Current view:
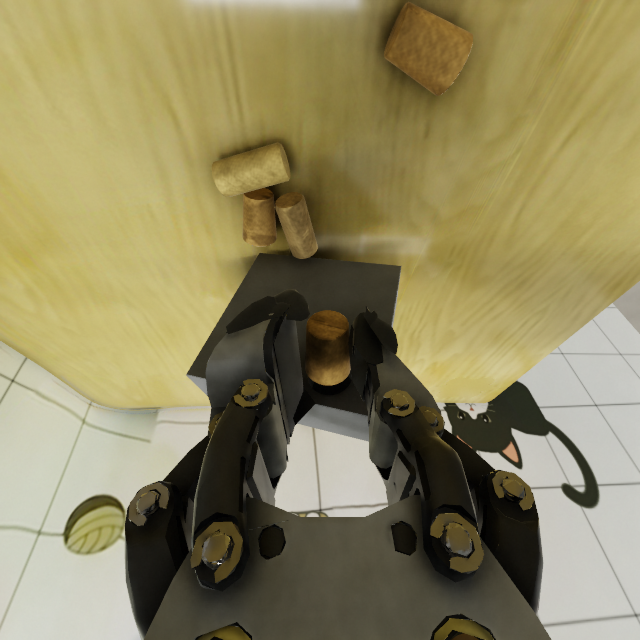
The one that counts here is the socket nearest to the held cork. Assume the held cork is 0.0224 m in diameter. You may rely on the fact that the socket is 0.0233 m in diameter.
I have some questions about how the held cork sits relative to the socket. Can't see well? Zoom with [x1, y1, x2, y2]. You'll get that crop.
[260, 290, 390, 420]
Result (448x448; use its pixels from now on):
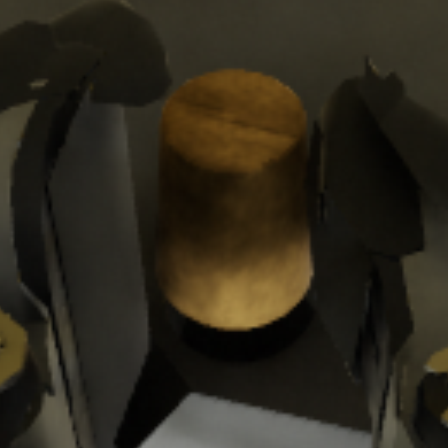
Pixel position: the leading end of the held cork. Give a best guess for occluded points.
(234, 263)
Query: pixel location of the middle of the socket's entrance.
(240, 288)
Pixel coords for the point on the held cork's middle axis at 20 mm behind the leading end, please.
(233, 172)
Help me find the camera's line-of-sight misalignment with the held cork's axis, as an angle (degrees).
35
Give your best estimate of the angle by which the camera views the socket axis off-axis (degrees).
28
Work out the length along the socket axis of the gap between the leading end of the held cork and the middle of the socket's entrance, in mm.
7.9
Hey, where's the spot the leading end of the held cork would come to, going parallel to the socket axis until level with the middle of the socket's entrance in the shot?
(239, 289)
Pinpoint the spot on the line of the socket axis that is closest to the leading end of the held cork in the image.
(235, 263)
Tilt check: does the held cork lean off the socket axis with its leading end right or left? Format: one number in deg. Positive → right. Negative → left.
-6
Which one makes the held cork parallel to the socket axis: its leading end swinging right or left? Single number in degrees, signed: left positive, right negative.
-6
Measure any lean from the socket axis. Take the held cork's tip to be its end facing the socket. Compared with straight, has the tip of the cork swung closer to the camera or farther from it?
closer
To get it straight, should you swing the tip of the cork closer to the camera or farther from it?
farther
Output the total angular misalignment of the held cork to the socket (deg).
8
